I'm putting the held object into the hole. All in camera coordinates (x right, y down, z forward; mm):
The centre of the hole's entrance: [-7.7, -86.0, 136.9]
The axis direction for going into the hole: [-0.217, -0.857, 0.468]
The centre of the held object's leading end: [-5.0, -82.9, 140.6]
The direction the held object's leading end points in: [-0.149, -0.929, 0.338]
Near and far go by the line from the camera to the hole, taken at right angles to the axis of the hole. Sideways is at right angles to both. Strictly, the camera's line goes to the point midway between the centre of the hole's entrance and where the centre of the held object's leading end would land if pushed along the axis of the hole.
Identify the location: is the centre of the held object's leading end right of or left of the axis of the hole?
right

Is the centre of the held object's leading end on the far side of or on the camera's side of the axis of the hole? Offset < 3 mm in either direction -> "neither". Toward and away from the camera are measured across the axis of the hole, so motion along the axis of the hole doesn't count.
far side

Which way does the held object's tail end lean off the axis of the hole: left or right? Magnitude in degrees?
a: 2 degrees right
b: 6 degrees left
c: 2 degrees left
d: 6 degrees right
b

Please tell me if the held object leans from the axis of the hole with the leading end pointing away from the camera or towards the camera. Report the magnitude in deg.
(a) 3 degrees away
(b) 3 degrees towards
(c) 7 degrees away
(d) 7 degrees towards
d
